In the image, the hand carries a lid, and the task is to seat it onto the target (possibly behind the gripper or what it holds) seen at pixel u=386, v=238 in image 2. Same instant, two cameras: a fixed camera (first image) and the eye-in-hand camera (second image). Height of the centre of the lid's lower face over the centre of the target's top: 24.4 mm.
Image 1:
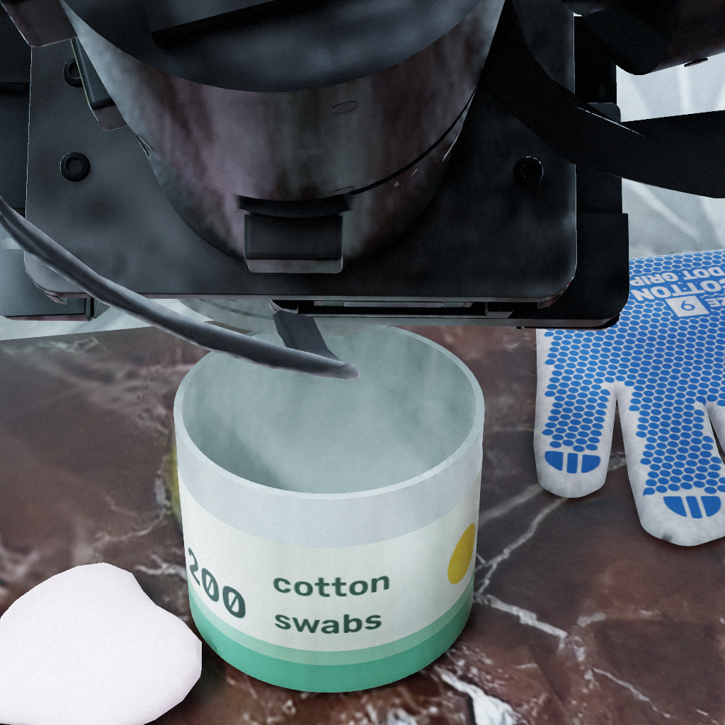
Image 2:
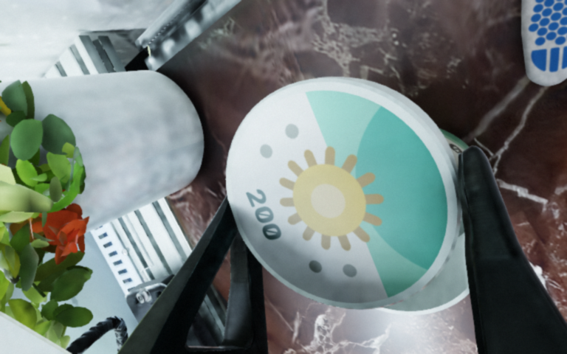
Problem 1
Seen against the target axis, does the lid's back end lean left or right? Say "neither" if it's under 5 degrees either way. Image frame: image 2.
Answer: neither

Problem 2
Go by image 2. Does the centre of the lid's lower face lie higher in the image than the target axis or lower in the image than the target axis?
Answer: Higher

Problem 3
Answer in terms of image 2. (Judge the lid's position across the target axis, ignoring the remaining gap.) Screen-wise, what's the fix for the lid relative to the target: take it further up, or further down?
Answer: Take it further down on the screen.

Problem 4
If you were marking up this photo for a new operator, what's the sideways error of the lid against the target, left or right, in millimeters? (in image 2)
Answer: Left, 14.8 mm

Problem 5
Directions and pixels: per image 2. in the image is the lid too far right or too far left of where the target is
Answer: too far left

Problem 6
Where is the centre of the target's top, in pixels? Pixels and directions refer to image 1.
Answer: (329, 400)

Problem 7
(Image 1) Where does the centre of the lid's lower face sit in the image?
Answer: (312, 252)

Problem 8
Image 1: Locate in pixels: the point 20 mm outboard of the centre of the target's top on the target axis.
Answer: (328, 333)

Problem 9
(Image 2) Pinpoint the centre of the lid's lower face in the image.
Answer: (339, 189)

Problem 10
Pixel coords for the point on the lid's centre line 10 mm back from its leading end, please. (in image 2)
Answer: (330, 199)

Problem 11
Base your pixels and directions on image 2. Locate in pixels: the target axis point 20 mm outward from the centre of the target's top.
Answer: (375, 260)

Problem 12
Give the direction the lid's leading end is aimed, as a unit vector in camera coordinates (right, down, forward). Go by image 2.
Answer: [0.45, -0.30, 0.84]

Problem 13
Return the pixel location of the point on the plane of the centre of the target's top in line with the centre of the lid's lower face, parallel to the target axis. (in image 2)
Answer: (358, 170)

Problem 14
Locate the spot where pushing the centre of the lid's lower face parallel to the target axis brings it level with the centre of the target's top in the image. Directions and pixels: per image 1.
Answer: (313, 332)

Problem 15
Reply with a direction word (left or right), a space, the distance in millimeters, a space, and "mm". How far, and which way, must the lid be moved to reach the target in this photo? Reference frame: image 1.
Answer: right 3.8 mm
